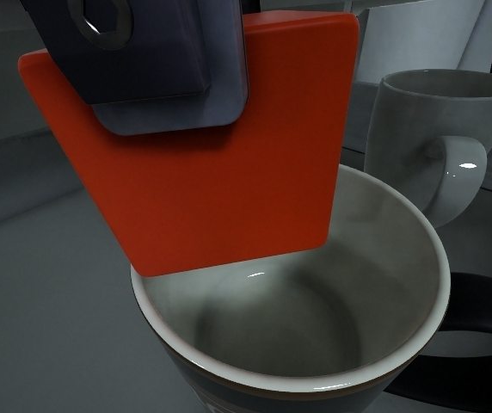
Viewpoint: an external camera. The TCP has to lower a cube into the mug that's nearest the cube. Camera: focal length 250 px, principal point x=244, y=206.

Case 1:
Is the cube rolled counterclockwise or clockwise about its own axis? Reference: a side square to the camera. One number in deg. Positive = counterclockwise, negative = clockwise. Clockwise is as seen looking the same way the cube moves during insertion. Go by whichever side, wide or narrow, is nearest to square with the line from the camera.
-1.6
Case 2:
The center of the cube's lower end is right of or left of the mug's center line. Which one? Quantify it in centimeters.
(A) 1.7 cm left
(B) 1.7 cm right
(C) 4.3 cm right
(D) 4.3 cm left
A
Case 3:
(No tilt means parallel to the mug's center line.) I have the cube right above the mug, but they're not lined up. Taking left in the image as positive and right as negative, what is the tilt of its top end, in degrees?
2.3°
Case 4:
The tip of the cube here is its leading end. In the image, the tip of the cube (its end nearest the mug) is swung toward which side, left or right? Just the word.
right
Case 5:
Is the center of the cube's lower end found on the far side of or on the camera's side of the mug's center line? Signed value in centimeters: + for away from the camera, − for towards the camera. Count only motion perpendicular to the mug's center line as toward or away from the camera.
0.6
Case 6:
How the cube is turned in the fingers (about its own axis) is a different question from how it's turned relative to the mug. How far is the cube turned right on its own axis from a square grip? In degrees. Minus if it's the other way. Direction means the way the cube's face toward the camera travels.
13.7
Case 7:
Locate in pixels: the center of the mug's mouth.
x=278, y=221
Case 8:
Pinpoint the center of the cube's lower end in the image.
x=226, y=206
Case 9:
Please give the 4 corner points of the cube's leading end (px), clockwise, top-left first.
x=160, y=179, x=280, y=161, x=327, y=248, x=137, y=281
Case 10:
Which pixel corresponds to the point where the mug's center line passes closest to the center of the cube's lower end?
x=278, y=216
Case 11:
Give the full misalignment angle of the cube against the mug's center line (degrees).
2.3
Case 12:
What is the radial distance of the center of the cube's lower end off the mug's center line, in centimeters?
1.8
